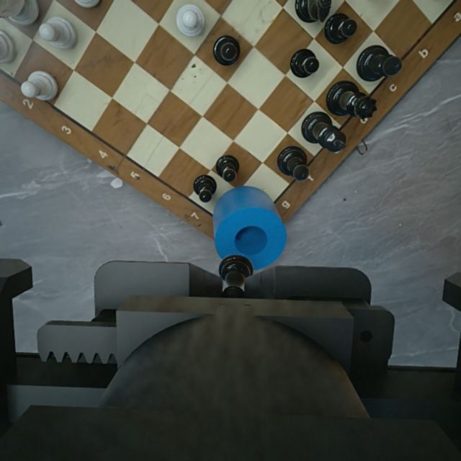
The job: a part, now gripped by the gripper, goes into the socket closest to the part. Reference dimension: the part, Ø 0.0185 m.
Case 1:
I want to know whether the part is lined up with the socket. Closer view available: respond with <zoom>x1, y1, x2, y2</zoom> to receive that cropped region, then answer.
<zoom>170, 180, 300, 310</zoom>
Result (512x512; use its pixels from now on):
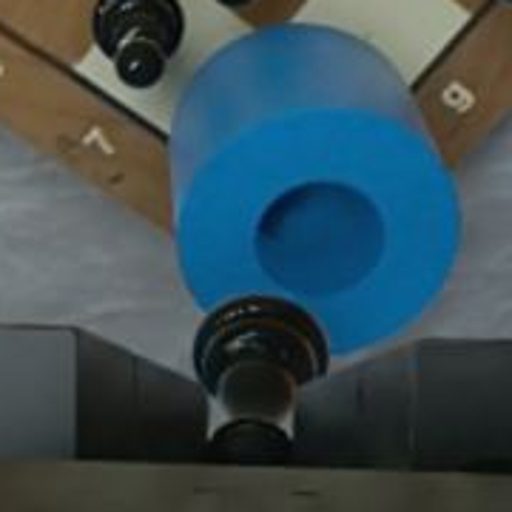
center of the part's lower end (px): (261, 347)
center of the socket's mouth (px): (319, 239)
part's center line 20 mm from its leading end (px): (252, 441)
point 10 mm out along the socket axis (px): (327, 270)
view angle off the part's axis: 35°
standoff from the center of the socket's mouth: 0.0419 m
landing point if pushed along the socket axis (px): (238, 205)
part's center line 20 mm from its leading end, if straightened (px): (275, 436)
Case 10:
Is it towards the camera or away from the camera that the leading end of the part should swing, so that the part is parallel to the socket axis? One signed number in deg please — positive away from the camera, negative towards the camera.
+1
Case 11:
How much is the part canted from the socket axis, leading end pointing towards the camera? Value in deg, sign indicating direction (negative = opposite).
+1
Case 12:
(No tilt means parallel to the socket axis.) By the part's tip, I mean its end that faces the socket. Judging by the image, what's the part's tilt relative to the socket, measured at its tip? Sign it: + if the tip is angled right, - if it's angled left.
9°
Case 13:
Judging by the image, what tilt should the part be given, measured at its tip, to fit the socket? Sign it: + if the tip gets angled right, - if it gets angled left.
-9°
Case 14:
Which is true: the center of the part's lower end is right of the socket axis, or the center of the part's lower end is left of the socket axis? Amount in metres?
left, 0.0117 m
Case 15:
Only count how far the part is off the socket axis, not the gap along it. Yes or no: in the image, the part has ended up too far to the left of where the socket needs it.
Yes
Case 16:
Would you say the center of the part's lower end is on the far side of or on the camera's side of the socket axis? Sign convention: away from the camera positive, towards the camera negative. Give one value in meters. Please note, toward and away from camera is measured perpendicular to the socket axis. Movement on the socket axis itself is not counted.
-0.0093
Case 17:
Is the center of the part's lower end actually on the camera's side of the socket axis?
yes
